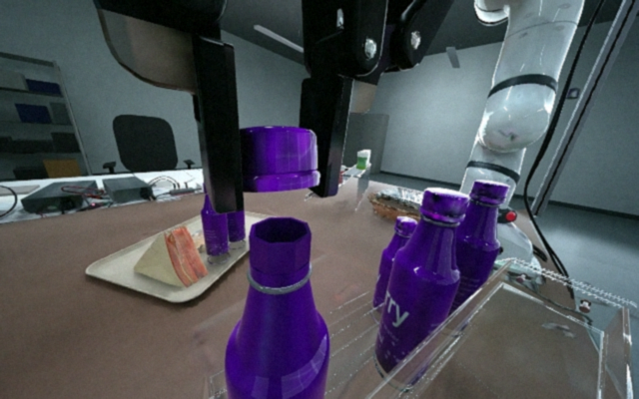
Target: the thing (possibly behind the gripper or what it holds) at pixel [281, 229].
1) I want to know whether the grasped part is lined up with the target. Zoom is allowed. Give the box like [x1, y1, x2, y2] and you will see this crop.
[150, 80, 350, 280]
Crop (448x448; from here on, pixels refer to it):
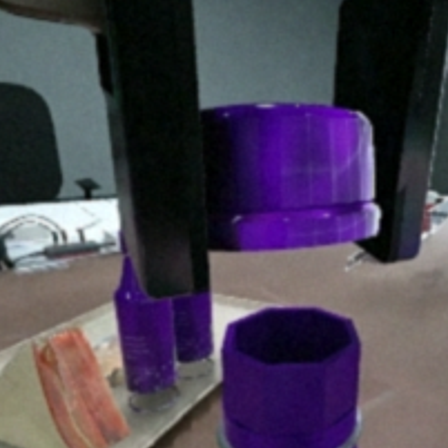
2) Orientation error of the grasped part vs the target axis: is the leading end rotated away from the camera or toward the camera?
Toward
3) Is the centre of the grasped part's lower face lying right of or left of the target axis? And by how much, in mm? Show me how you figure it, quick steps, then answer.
Leading end at (285, 235), target at (293, 333)
Gap along the axis ≈ 18.1 mm
Pushed straight on, it lands at (285, 339)
Its miss has a component of 7.4 px left
Scale that way ≈ 5.98 px/mm
Offset = 7.4 / 5.98 = 1.2 mm
Answer: Left, 1.2 mm
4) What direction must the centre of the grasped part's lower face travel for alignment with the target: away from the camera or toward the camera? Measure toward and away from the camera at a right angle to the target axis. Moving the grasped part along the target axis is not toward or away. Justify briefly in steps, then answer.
Leading end at (285, 235), target at (293, 333)
Gap along the axis ≈ 18.1 mm
Pushed straight on, it lands at (285, 339)
Its miss has a component of 5.2 px toward the camera
Scale that way ≈ 2.75 px/mm
Offset = 5.2 / 2.75 = 1.9 mm
Answer: Away
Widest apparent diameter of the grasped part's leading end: 197 px
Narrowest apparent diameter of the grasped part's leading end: 24 px
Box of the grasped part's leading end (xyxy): [183, 224, 379, 251]
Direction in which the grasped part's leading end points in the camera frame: [0.04, 0.98, 0.21]
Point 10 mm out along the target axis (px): (293, 279)
